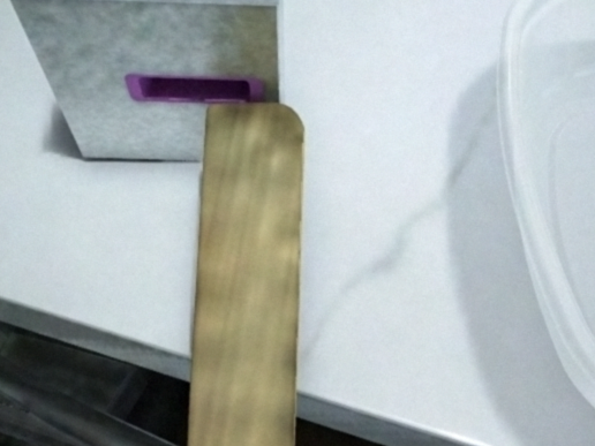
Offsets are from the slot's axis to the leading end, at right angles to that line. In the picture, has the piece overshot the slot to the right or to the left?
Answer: It has overshot to the right.
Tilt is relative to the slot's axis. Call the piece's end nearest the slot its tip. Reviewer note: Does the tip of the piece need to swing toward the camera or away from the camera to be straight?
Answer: The tip needs to swing 4° away from the camera.
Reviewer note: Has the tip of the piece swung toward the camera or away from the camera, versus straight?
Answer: The tip has swung 4° toward the camera.
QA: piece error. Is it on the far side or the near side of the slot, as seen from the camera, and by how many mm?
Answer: Far side, 1.5 mm
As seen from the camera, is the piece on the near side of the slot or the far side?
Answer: far
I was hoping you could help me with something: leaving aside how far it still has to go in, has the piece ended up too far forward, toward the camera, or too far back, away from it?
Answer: back
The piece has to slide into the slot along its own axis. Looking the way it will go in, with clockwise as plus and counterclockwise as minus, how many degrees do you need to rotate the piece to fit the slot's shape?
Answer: -4°
